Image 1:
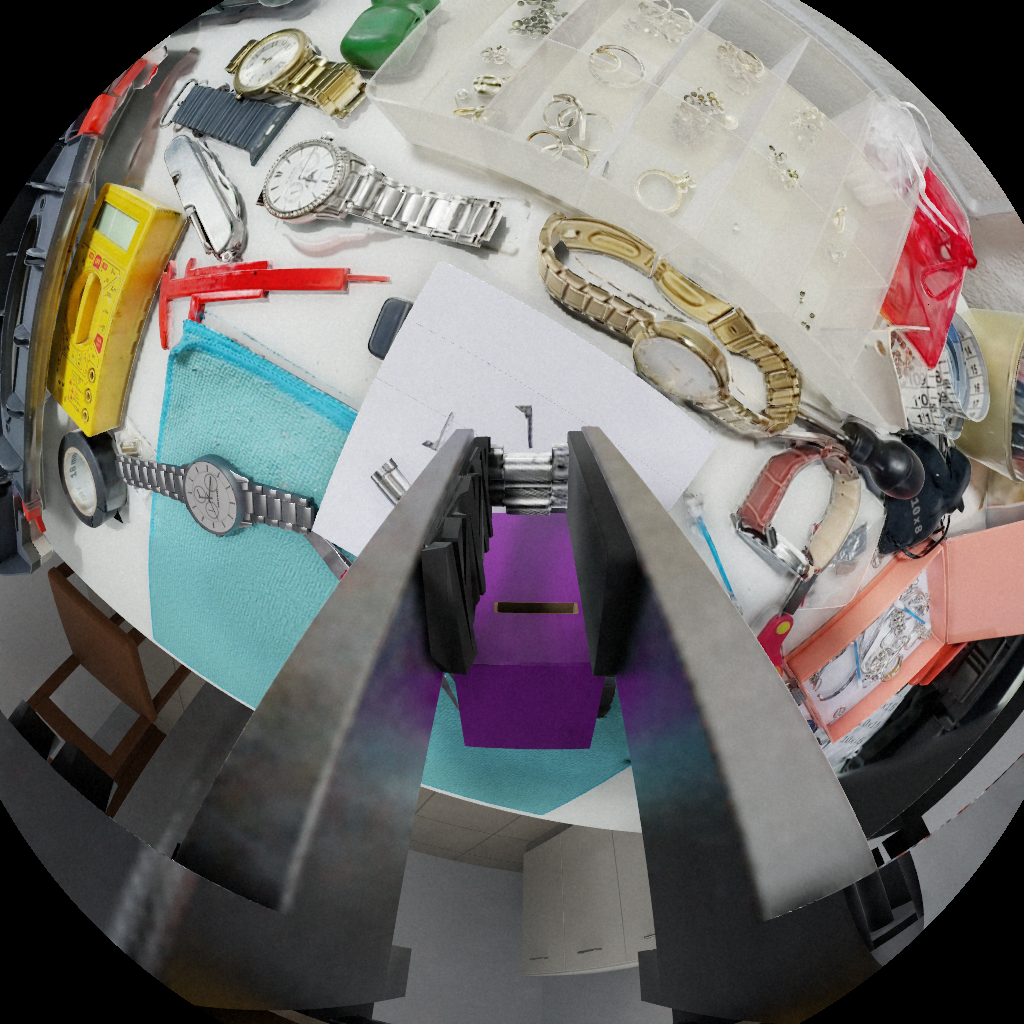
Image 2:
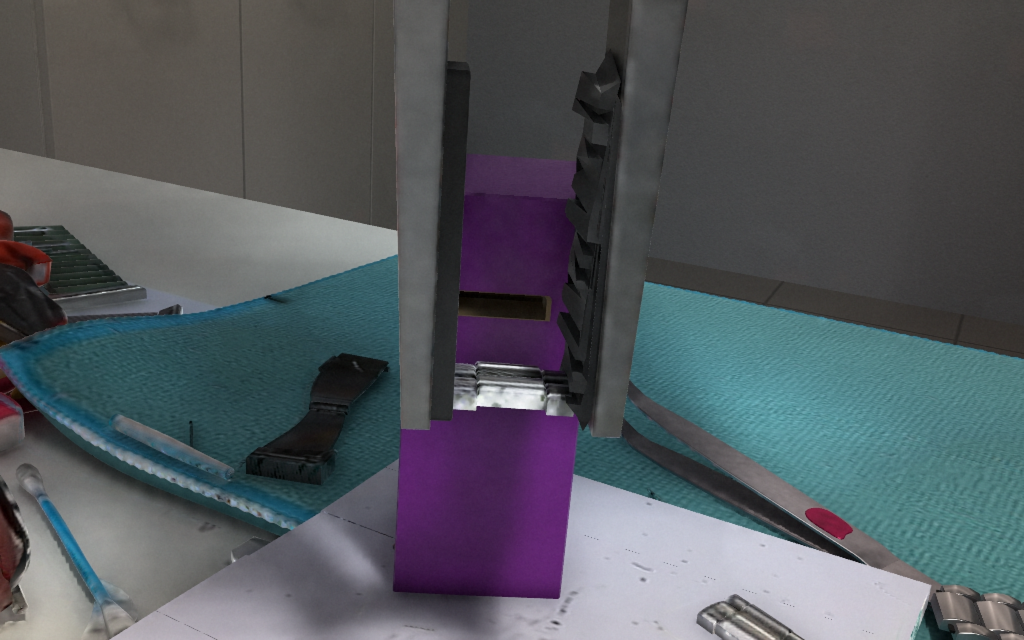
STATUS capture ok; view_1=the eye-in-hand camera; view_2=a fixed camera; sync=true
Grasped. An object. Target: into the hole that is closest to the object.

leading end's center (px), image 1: [528, 513]
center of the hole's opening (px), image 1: [536, 607]
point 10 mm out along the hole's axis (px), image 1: [537, 573]
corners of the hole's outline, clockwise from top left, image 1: [497, 602], [573, 603], [575, 613], [496, 612]
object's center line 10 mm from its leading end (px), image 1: [528, 471]
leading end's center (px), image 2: [506, 369]
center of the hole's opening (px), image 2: [492, 305]
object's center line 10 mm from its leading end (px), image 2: [509, 390]
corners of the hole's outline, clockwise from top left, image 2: [438, 289], [547, 296], [545, 320], [436, 313]
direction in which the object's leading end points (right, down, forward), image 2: [-0.05, -0.25, 0.97]
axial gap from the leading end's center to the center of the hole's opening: 2.40 cm
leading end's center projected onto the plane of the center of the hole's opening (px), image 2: [503, 316]
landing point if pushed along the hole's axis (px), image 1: [527, 603]
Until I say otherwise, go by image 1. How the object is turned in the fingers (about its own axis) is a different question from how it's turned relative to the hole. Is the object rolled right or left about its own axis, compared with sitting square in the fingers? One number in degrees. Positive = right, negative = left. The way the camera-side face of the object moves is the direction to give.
-1.4
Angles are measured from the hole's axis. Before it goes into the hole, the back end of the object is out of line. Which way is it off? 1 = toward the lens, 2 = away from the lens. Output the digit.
1
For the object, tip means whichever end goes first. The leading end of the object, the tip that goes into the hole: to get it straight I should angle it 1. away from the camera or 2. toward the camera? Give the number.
2
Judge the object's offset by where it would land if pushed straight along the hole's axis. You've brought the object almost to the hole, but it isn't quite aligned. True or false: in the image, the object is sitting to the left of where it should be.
True
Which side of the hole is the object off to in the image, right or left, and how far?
Left, 2.1 mm
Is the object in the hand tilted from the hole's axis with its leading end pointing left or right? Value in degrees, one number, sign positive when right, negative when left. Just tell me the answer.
+0.9
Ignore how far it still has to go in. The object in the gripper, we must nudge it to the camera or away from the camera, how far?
To the camera, 1.9 mm.
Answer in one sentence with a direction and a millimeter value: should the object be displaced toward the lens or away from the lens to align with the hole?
It should be displaced 1.9 mm toward the lens.
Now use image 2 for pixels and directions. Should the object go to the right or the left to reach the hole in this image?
The left
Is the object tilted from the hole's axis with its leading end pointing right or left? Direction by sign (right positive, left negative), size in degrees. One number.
-1.6
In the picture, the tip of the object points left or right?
left
